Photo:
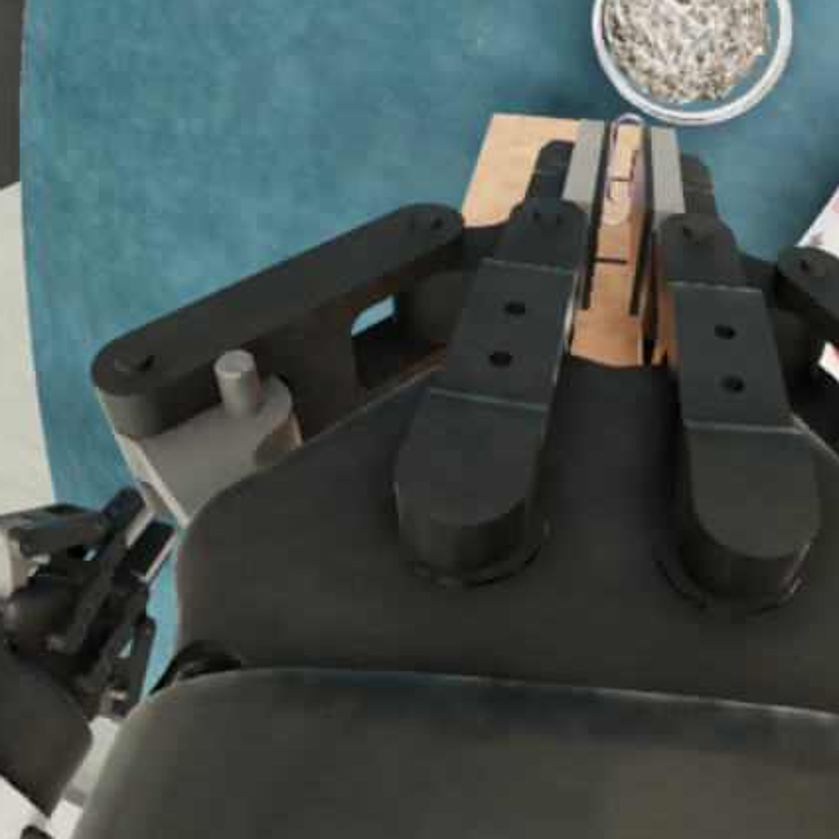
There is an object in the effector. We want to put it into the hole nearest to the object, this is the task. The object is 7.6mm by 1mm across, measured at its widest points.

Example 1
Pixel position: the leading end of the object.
[614, 225]
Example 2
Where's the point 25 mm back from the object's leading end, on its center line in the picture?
[626, 130]
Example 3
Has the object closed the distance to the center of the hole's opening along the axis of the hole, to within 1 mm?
no
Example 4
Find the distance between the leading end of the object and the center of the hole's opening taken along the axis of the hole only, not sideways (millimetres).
6 mm
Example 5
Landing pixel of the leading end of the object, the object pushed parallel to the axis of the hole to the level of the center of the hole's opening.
[611, 247]
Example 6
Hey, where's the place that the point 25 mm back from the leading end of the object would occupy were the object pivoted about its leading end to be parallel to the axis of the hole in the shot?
[625, 129]
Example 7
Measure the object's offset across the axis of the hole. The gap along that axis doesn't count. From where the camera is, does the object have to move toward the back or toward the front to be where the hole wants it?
front
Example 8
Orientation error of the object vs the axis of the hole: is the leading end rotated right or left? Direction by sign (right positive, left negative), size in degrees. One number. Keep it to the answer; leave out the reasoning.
-0.9
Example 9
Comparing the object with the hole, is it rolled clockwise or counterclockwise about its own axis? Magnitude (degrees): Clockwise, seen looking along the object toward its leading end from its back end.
clockwise, 0.1 deg
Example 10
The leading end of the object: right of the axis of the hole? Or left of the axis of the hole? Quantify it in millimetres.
right, 1 mm
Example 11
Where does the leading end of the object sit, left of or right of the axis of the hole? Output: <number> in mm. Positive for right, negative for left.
1
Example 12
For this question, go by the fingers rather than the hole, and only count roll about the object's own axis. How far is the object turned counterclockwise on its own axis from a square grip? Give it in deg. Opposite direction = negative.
0.8
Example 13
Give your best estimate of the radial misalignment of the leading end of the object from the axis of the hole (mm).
5 mm
